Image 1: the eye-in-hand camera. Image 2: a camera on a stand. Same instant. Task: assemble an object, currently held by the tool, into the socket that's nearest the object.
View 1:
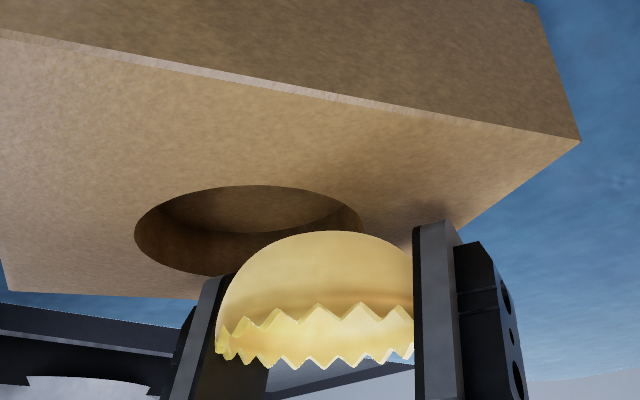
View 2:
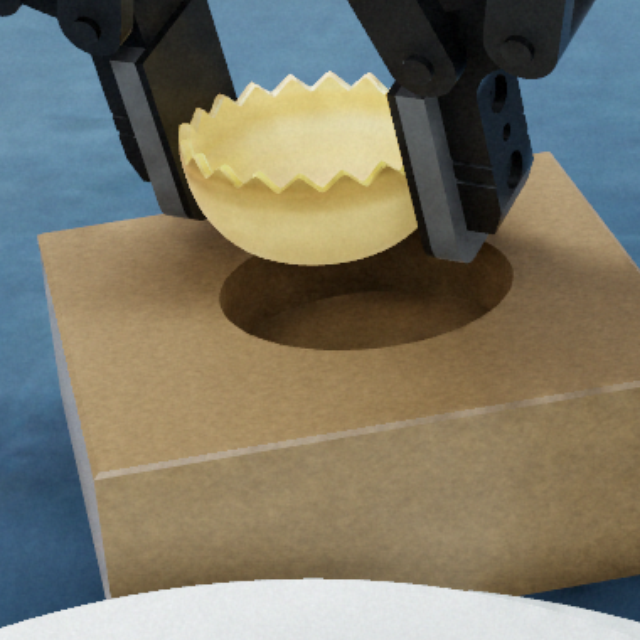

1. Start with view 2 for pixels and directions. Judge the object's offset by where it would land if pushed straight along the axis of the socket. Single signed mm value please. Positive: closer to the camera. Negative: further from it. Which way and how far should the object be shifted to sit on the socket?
15.0
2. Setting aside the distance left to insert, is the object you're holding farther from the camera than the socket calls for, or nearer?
Farther
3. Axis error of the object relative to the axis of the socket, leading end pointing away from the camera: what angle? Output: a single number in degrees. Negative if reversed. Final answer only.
1
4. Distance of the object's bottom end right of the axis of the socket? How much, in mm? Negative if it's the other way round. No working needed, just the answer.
-6.2
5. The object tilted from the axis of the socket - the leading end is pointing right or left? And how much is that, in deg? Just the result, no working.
left, 1°
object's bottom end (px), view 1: [325, 251]
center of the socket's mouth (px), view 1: [251, 239]
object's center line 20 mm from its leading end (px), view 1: [330, 342]
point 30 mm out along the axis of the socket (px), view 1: [254, 381]
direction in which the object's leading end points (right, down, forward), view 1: [-0.04, -0.89, 0.45]
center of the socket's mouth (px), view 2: [365, 284]
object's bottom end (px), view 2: [324, 236]
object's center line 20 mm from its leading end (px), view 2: [315, 129]
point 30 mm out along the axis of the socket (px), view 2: [349, 117]
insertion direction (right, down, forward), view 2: [0.11, 0.92, 0.38]
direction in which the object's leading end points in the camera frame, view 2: [0.09, 0.91, 0.40]
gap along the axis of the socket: 2.9 mm
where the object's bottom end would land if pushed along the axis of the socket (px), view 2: [325, 251]
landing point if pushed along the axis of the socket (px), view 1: [324, 239]
